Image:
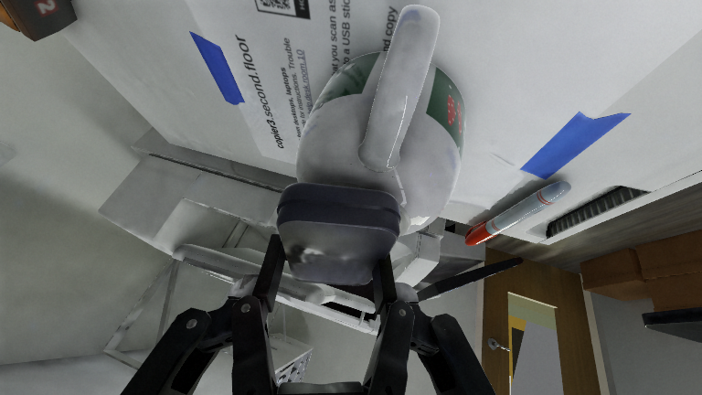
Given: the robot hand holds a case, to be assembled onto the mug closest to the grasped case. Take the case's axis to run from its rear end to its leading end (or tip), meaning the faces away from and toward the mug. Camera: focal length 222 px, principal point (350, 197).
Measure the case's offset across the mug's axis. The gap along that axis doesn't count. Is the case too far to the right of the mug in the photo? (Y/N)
N
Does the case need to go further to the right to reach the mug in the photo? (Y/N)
Y
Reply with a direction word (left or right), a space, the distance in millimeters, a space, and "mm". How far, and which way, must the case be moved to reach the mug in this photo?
right 9.6 mm
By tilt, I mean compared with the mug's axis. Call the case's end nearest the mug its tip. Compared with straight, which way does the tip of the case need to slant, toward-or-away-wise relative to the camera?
Toward the camera
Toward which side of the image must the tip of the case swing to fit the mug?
Right
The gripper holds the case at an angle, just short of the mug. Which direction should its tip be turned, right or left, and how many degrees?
Right, 15.3 degrees
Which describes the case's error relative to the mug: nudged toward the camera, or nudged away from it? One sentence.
It's nudged away from the camera.
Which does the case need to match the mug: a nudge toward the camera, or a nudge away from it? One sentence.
It needs a nudge toward the camera.
